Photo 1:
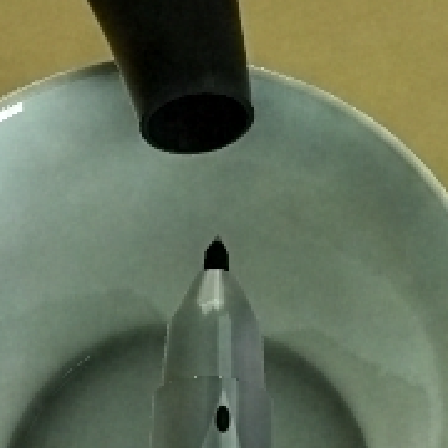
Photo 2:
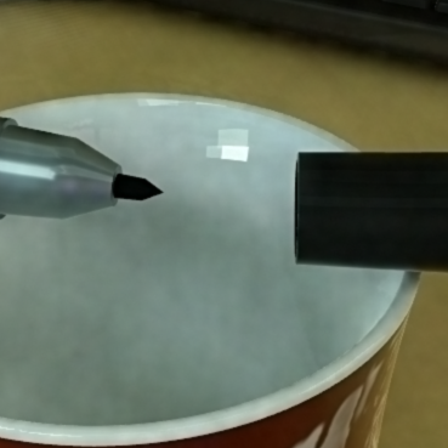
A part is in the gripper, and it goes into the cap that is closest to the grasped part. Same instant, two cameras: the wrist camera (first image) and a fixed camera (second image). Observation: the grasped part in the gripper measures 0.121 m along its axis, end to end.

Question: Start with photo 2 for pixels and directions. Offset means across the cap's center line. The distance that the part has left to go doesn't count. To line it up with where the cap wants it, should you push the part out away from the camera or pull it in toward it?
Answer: Push out
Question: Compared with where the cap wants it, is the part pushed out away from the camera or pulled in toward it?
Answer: Pulled in
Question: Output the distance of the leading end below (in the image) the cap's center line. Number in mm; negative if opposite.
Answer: -2
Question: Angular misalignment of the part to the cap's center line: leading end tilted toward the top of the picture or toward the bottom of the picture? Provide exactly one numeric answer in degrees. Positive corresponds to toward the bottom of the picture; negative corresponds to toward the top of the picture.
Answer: +8
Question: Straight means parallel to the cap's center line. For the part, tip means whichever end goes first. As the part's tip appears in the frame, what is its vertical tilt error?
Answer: Tip tilted down
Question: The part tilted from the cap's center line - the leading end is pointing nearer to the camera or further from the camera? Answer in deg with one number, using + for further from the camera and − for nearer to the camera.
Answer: -7
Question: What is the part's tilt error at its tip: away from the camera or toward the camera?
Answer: The tip is off by 7° toward the camera.
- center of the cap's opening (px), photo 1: (197, 123)
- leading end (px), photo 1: (217, 234)
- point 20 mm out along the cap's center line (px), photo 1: (219, 252)
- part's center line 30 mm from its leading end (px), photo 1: (211, 445)
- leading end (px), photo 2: (163, 192)
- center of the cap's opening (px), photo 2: (296, 209)
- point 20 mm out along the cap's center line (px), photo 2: (155, 208)
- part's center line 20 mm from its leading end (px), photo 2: (31, 173)
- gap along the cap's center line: 19 mm
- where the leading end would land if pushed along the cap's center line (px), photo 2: (297, 192)
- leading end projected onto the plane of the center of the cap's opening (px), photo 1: (197, 111)
